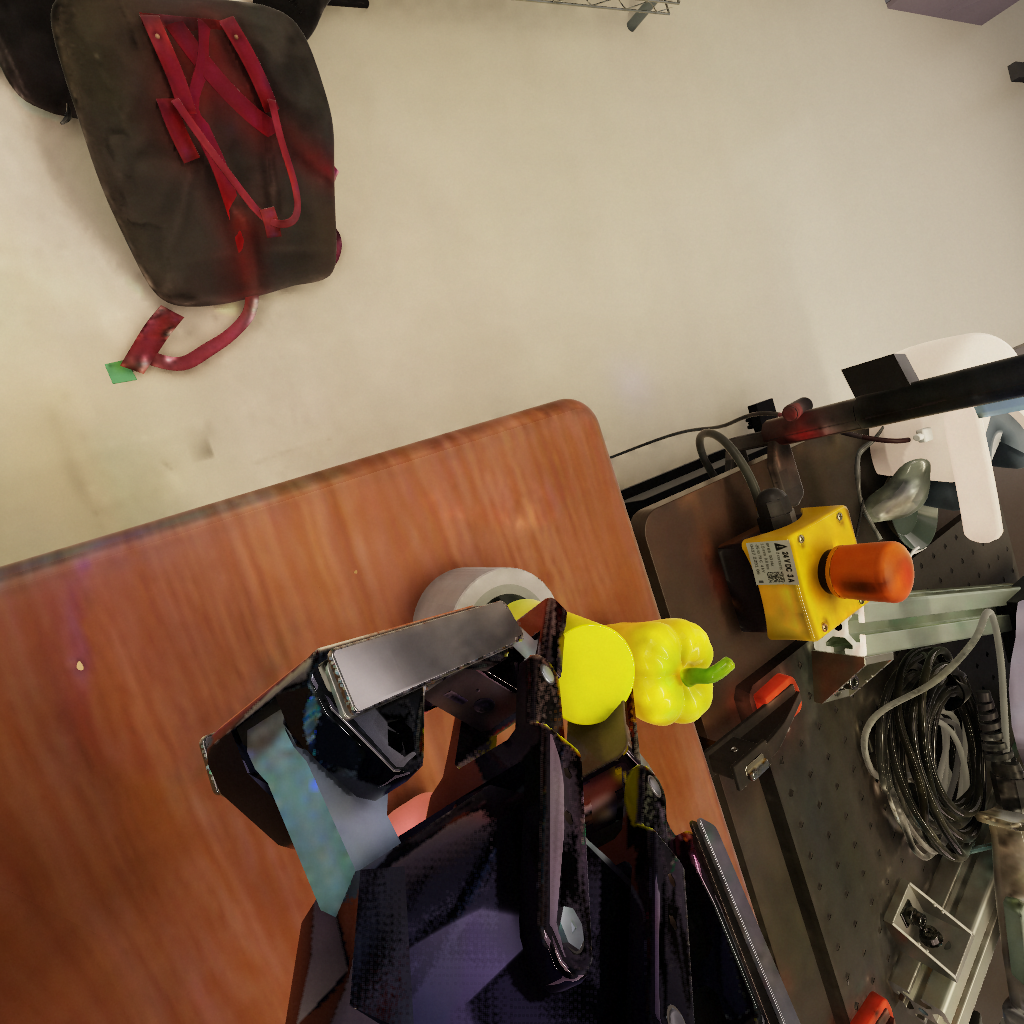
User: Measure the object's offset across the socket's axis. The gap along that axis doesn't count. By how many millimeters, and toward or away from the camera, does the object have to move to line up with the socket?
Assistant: 3.2 mm toward the camera.
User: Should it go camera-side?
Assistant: Yes.
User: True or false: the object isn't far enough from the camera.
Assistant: False
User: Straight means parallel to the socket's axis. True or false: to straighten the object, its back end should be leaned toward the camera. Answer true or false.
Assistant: false
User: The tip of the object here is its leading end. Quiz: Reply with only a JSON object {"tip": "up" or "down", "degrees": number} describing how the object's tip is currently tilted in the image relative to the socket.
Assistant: {"tip": "up", "degrees": 6}
